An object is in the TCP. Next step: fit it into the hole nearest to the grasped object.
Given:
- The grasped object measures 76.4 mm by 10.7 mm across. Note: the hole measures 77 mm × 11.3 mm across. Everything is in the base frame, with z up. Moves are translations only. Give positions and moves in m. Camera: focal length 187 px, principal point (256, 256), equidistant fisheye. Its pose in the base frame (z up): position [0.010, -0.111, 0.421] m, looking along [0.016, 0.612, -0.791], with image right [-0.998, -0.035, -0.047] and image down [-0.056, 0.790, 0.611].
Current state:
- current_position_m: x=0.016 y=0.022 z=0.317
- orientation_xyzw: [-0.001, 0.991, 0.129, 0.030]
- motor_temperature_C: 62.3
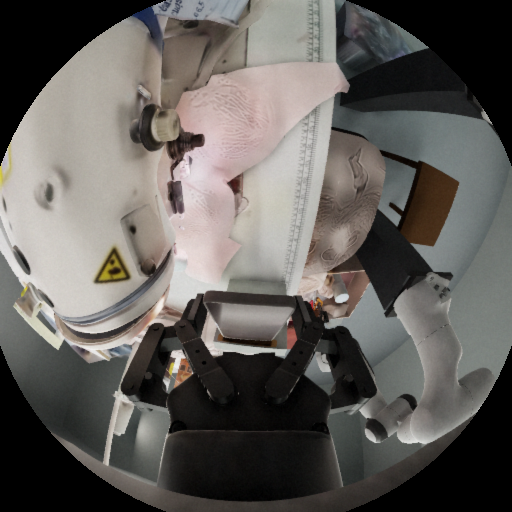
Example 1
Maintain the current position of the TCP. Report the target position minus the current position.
x=0.000 y=0.000 z=0.000
